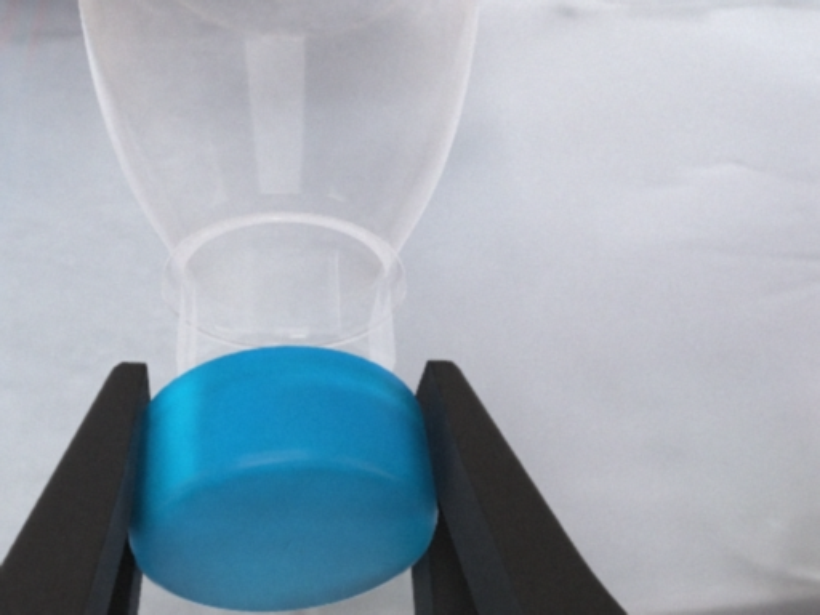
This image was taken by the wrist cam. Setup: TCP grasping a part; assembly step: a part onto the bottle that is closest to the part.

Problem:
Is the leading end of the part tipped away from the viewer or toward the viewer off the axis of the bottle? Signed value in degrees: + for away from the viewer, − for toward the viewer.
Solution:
13

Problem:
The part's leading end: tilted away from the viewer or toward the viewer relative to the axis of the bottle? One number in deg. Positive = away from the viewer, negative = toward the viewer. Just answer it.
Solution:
13
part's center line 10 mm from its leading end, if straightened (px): [284, 521]
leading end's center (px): [283, 437]
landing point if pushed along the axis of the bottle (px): [283, 379]
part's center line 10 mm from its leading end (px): [287, 513]
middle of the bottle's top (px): [286, 379]
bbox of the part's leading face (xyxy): [137, 342, 421, 511]

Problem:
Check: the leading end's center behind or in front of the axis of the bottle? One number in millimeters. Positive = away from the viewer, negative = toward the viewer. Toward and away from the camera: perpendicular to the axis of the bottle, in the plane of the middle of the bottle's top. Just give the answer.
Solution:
-0.1

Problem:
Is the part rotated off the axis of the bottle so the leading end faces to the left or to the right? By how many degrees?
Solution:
2 degrees left
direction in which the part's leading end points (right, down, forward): [-0.14, -0.71, 0.69]
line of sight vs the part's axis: 54 degrees
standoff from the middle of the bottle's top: 7.5 mm
